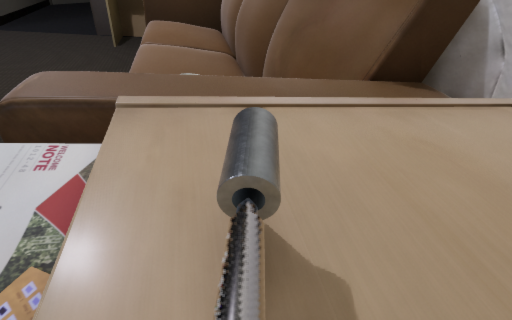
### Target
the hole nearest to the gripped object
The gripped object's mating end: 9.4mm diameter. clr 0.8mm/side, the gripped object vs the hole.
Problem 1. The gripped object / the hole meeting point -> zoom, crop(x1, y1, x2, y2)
crop(190, 140, 360, 310)
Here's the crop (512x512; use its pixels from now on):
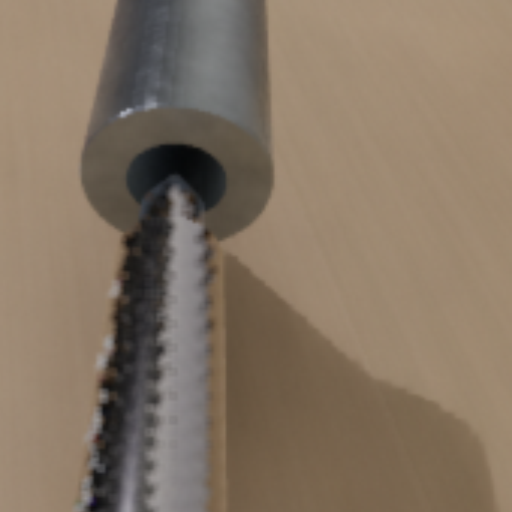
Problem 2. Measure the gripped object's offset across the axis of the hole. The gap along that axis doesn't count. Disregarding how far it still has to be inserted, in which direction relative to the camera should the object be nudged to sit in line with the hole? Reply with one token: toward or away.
away
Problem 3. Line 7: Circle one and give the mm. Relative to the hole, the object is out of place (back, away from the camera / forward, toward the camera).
Forward, toward the camera, 5 mm
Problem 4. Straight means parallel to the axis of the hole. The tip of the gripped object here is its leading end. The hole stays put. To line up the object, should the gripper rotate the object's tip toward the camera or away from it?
Rotate the tip 9° toward the camera.
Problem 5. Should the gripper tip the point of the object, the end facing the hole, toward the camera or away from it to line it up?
Toward the camera
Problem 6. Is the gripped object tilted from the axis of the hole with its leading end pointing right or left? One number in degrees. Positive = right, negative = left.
-1
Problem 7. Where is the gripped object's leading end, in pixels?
[174, 179]
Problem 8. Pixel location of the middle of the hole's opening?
[176, 181]
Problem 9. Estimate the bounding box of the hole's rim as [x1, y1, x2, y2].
[125, 143, 226, 217]
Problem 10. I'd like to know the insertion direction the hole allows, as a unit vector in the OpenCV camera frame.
[0.04, -0.58, 0.81]
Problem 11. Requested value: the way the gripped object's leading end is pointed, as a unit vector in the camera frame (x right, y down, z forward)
[0.02, -0.45, 0.89]
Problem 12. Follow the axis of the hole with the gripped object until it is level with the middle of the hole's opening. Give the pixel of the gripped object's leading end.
[178, 144]
